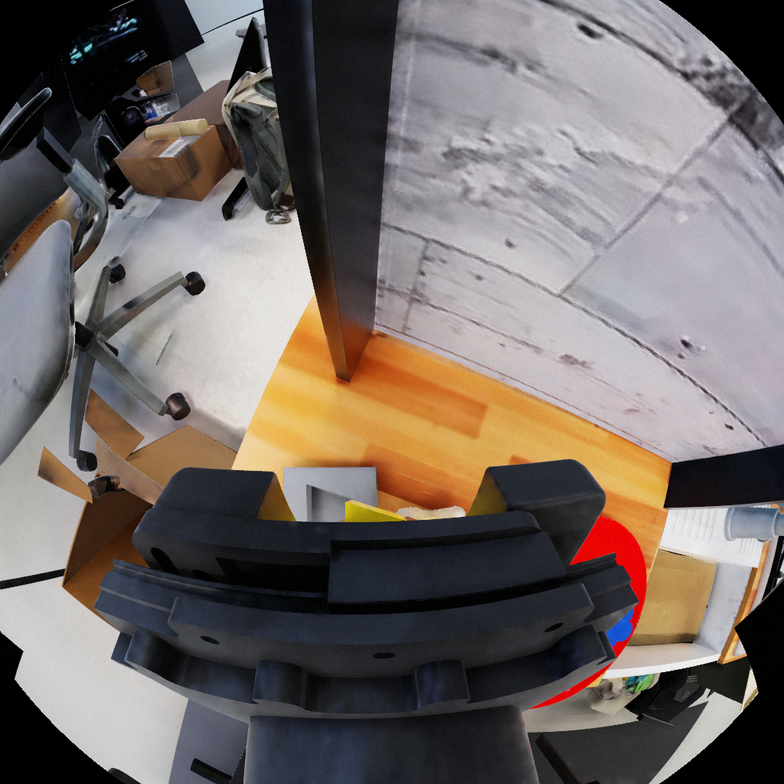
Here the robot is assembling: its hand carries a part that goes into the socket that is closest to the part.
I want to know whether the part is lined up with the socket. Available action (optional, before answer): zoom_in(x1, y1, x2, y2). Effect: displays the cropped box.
zoom_in(240, 410, 480, 650)
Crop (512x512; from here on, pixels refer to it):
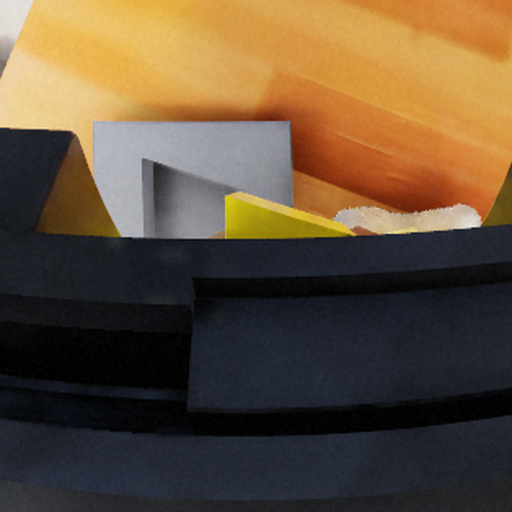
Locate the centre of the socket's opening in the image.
(194,243)
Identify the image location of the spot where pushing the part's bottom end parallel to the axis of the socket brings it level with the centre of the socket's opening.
(291,259)
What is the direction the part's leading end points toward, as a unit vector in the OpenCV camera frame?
[-0.05, 0.30, 0.95]
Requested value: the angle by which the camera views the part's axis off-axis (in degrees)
9°
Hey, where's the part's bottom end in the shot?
(293,281)
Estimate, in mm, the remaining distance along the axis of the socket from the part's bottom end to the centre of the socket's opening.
Can't tell exactly when looking along the axis: probably 16 to 39 mm. A side view would help.
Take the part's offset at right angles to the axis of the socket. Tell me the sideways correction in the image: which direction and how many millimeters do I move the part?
Left, 28.9 mm
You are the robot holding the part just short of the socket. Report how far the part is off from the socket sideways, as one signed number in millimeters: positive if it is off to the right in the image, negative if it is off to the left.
+28.9 mm
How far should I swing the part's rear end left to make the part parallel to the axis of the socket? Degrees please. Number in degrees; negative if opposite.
-1
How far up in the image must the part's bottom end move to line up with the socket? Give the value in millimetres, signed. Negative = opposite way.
4.6
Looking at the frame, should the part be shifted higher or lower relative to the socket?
Higher
